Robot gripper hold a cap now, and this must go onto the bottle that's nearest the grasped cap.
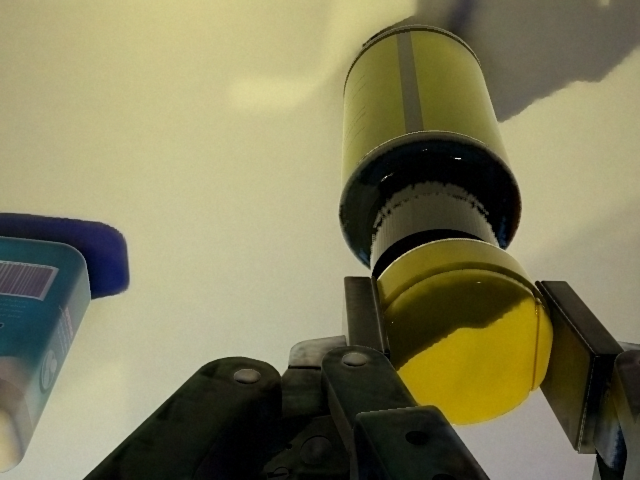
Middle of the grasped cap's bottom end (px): (450, 313)
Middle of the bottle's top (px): (437, 282)
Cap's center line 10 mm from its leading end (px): (458, 338)
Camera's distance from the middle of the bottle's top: 17.9 cm
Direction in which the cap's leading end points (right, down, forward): [-0.02, -0.45, 0.89]
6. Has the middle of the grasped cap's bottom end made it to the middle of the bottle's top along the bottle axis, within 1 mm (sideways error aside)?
No
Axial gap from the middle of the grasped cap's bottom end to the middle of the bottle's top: 9.9 mm
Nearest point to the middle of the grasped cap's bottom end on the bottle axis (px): (440, 309)
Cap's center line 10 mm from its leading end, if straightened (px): (454, 344)
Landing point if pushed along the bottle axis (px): (446, 286)
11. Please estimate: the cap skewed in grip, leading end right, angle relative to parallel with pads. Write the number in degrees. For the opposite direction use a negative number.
-1
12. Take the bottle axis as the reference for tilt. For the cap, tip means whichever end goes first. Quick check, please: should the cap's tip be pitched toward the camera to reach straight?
Yes
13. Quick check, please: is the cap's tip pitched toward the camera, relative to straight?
No
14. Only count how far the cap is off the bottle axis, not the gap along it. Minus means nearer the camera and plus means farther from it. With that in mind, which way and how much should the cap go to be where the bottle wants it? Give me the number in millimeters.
-1.6 mm
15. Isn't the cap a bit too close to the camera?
No
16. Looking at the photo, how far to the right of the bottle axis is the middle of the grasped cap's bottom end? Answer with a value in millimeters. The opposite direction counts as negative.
2.1
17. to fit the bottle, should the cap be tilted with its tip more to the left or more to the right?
right
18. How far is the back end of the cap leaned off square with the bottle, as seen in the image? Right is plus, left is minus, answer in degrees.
6°
